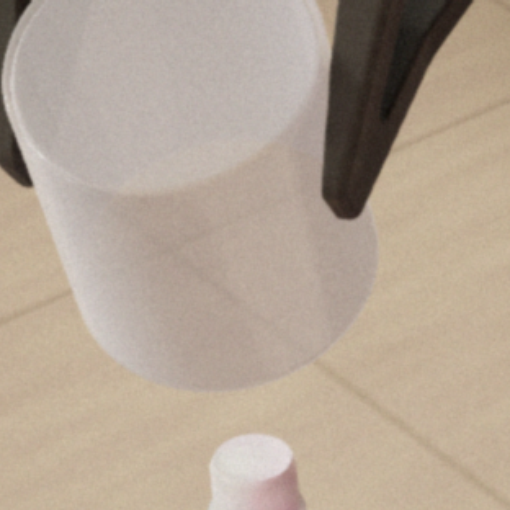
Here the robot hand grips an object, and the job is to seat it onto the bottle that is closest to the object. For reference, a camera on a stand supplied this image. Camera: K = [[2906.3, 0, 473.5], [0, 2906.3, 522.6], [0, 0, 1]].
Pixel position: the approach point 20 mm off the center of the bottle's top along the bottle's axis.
[243, 363]
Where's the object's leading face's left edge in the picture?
[75, 286]
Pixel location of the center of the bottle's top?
[252, 457]
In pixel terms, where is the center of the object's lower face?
[226, 262]
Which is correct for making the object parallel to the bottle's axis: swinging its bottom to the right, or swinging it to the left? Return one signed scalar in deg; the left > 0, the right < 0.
7
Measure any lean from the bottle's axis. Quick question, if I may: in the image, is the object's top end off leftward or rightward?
It is off 7° leftward.
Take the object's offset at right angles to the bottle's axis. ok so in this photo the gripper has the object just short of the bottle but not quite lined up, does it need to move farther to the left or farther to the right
farther to the right
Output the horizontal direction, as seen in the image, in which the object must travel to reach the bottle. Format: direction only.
right
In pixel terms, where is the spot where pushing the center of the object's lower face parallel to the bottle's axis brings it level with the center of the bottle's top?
[244, 446]
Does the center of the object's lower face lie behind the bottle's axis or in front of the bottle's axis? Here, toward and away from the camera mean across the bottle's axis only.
Behind
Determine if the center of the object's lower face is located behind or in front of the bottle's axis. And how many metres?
0.0034 m behind
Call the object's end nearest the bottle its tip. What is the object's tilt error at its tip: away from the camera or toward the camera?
The tip is off by 22° away from the camera.
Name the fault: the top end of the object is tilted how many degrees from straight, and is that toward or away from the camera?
22 degrees toward the camera
